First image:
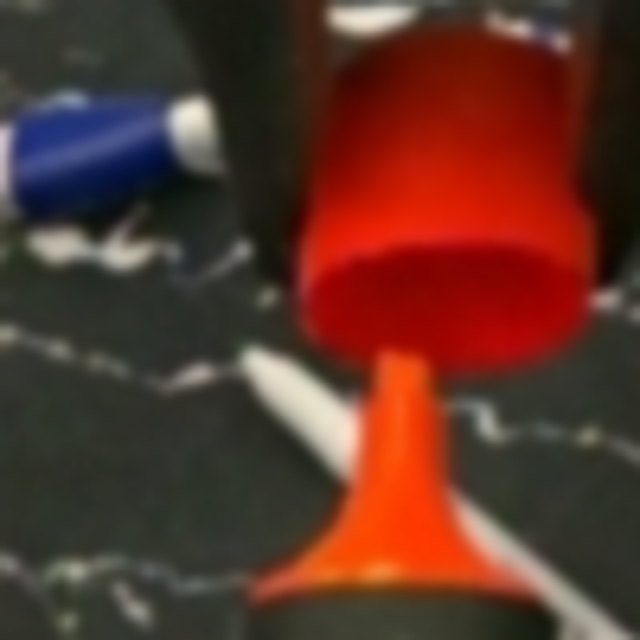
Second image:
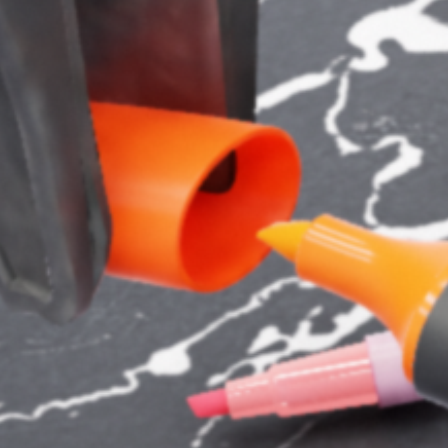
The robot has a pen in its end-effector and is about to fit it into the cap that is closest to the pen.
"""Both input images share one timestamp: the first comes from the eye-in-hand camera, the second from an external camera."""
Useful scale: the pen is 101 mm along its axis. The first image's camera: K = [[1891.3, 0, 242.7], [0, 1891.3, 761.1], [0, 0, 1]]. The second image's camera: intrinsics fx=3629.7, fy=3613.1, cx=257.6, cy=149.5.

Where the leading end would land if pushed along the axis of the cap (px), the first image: [405, 308]
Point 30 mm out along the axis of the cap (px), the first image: [438, 562]
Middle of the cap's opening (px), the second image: [240, 209]
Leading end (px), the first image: [403, 352]
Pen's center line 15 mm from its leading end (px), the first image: [399, 498]
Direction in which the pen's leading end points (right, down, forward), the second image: [-0.84, -0.33, 0.43]
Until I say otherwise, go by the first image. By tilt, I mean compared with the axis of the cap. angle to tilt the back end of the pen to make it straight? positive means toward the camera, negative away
+12°
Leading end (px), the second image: [265, 227]
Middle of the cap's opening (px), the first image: [445, 309]
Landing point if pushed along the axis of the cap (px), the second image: [223, 220]
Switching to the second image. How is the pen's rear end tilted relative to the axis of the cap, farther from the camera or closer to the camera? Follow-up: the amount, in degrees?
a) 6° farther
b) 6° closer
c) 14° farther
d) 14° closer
a
